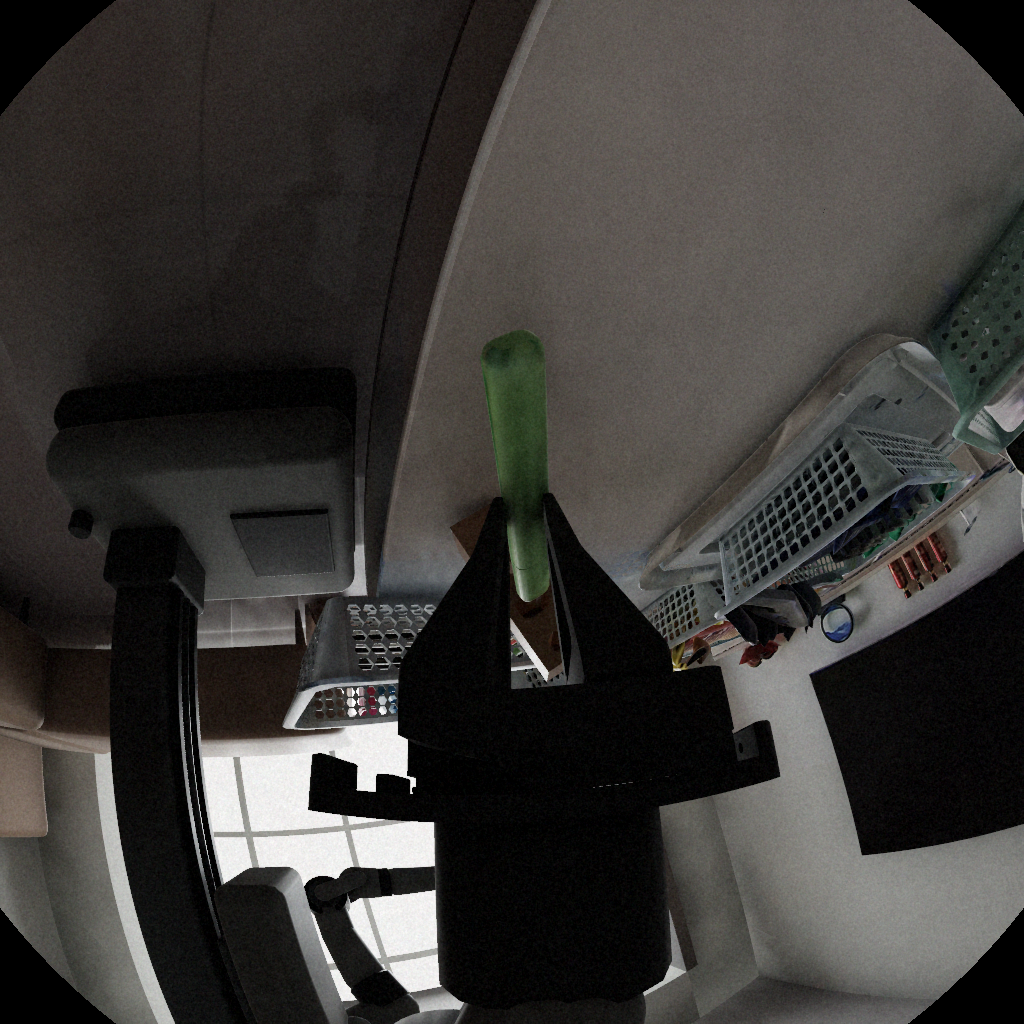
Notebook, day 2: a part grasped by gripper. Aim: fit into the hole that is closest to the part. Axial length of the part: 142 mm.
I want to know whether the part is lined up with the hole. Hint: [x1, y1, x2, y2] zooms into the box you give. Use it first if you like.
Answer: [480, 520, 590, 630]
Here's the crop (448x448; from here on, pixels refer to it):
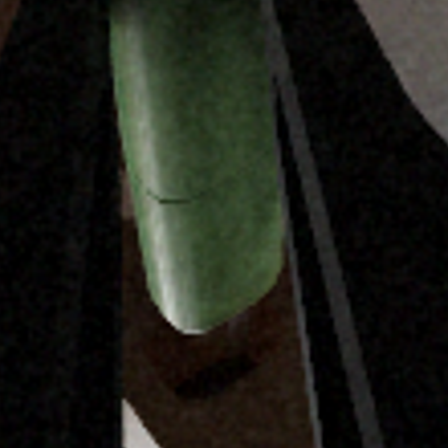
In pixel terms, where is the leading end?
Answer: (216, 291)
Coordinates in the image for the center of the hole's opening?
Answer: (216, 340)
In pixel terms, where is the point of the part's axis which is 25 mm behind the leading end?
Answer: (209, 196)
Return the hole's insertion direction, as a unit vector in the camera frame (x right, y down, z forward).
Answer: [0.05, 0.50, 0.87]
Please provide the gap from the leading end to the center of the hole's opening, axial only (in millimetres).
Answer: 19.7 mm
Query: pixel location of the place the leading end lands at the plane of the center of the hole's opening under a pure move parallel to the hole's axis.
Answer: (217, 340)
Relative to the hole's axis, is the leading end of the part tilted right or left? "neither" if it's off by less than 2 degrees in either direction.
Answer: neither
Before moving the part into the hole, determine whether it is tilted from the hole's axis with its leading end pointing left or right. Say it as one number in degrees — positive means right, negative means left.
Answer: 1
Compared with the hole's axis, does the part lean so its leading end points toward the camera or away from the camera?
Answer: toward
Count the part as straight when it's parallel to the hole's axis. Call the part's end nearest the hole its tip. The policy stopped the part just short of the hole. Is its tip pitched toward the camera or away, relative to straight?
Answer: Its tip is pitched toward the camera.
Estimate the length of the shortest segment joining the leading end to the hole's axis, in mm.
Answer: 0.2 mm
